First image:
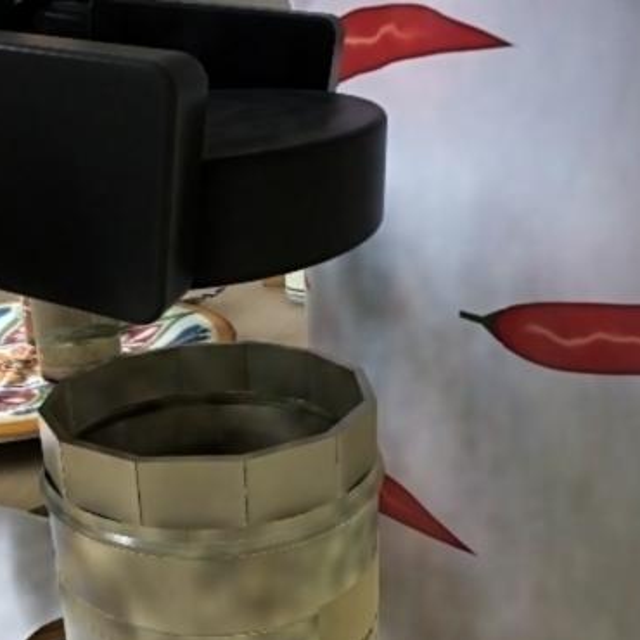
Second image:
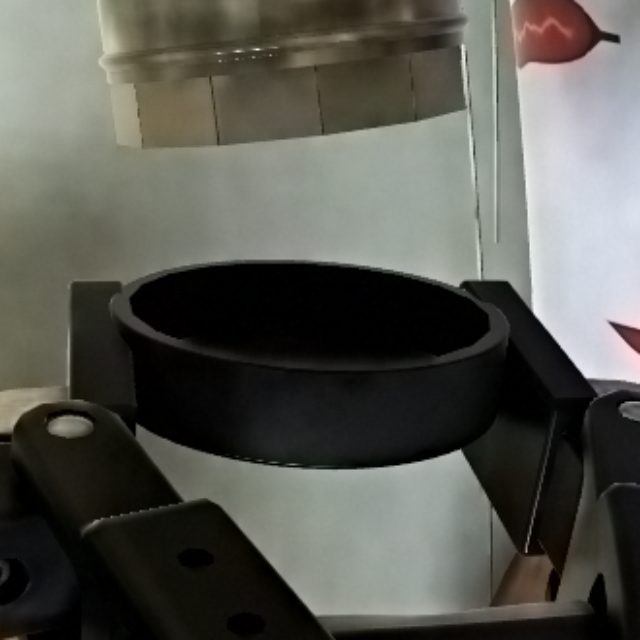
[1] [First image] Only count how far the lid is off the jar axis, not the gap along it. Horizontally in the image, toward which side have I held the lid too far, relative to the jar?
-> The left.

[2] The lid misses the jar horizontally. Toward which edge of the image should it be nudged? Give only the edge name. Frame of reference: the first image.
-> right

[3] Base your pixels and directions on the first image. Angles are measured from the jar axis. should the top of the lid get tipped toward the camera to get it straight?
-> no
